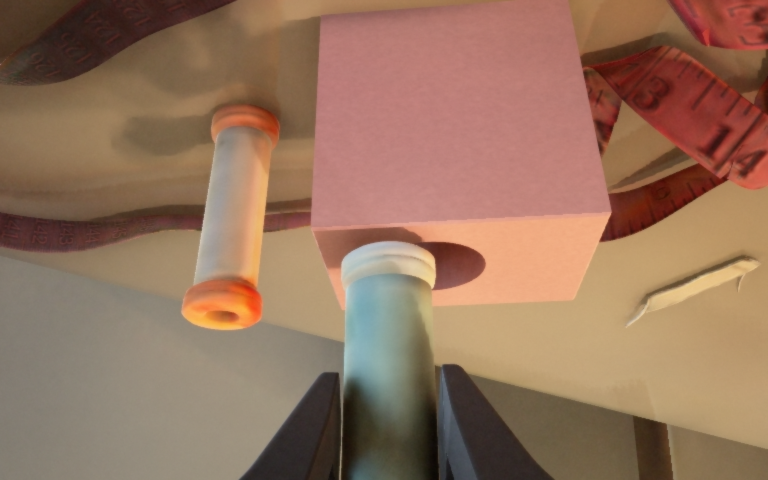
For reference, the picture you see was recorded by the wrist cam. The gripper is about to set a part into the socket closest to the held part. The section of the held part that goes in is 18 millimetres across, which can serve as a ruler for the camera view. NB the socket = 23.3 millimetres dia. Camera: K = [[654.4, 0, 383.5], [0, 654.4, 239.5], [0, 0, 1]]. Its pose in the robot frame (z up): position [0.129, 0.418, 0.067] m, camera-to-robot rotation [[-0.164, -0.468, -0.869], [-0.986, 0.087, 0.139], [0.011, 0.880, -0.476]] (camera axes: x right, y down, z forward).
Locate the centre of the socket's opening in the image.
[429, 268]

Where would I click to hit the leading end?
[388, 260]

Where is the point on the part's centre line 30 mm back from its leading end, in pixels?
[389, 416]

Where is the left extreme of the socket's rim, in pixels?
[373, 269]

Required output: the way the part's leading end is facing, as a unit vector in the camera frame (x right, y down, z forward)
[0.00, -0.88, 0.47]

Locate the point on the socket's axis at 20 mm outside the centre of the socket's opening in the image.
[434, 360]

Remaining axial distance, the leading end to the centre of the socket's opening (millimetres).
2.8 mm

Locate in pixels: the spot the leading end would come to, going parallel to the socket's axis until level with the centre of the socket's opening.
[388, 247]

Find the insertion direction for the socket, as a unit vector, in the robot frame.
[0.00, 0.00, -1.00]

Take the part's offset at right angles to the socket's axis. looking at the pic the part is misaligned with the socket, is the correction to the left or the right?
to the right

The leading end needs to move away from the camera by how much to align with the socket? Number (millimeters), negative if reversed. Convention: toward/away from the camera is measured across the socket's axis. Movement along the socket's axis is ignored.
9.8

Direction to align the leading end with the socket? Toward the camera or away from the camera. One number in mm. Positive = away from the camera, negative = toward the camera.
9.8

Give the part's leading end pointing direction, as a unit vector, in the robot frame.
[0.00, -0.01, -1.00]

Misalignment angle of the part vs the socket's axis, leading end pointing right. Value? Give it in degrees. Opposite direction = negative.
0

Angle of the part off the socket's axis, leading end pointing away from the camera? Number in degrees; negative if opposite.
0

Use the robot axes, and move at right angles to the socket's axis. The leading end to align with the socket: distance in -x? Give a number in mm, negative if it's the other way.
10.7

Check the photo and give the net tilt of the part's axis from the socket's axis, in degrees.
1°
